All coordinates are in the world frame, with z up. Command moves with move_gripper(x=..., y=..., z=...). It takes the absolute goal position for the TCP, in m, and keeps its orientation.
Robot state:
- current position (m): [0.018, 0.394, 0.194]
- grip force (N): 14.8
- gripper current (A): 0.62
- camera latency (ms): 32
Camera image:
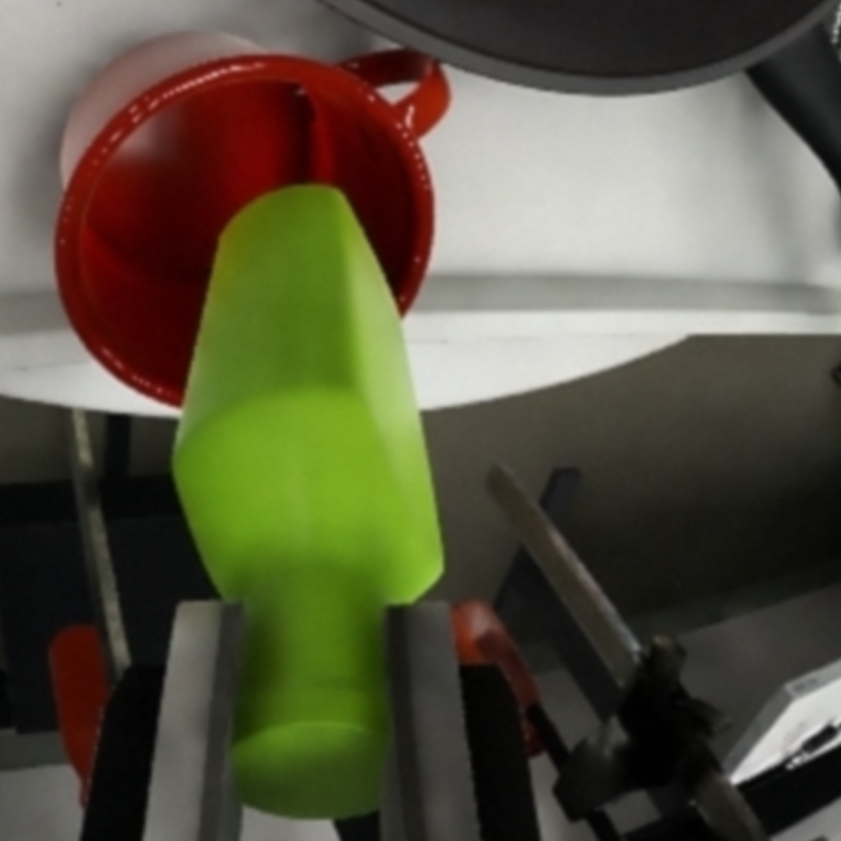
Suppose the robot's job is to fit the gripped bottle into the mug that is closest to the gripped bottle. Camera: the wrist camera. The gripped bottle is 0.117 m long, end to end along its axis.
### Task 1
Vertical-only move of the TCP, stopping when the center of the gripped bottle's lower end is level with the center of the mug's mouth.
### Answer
move_gripper(x=0.018, y=0.394, z=0.179)

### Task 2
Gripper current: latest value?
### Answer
0.62 A

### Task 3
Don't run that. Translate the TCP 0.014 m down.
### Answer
move_gripper(x=0.018, y=0.394, z=0.180)
